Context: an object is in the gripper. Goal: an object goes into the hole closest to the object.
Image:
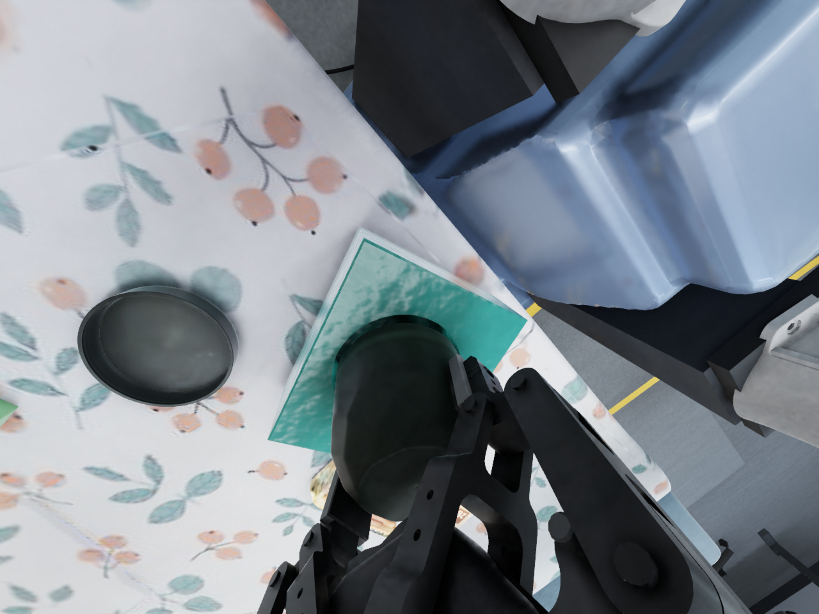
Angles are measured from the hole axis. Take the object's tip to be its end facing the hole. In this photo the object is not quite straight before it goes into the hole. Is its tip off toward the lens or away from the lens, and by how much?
Toward the lens, 2°
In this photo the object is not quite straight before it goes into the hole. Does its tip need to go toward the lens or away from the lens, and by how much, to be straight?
Away from the lens, 2°
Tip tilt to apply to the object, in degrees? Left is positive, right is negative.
+5°
